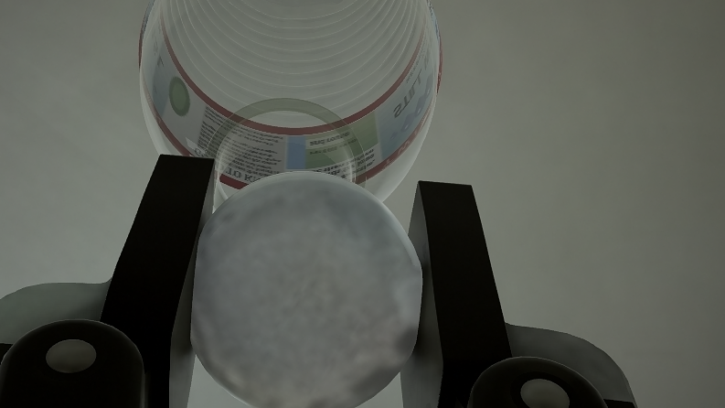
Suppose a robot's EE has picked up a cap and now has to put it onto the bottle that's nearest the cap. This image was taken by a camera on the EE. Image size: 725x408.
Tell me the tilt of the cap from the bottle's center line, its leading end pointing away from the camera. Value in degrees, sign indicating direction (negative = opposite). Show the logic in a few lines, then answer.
If it were straight, the cap would be seen about 35° from end-on
It's seen about 11° from end-on
Its tail end leans 35 - 11 = 24° nearer to the camera, so its leading end points further from the camera
=> 24
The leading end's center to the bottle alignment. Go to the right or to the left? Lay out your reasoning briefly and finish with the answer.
Leading end at (302,285), bottle at (283,204)
Gap along the axis ≈ 36.2 mm
Pushed straight on, it lands at (305,152)
Its miss has a component of 19.9 px to the right
Scale that way ≈ 6.31 px/mm
Offset = 19.9 / 6.31 = 3.2 mm
=> Left
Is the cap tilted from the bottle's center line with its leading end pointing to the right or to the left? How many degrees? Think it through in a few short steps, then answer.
Leading end at (302,285)
10 mm back along its center line: (304,301)
If it were straight, that would be at (301,334)
The difference has a component of 1.1 px to the right
At about 8.74 px/mm, that's 1.1 / 8.74 = 0.1 mm
Its tail end leans asin(0.1 / 10) = 1° that way, so its leading end points to the left
=> 1° left
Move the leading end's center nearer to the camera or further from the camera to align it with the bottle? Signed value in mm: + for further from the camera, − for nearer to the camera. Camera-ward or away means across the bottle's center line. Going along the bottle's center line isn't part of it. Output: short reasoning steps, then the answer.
Leading end at (302,285), bottle at (283,204)
Gap along the axis ≈ 36.2 mm
Pushed straight on, it lands at (305,152)
Its miss has a component of 52.4 px nearer to the camera
Scale that way ≈ 5.55 px/mm
Offset = 52.4 / 5.55 = 9.4 mm
=> 9.4
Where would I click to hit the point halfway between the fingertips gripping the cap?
(306,230)
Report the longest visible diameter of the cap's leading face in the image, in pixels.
229
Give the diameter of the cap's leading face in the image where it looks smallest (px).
225
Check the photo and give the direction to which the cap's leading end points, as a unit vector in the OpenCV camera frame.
[-0.03, -0.09, 1.00]
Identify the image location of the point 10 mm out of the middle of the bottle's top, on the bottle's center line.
(281,237)
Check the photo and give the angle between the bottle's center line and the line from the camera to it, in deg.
30
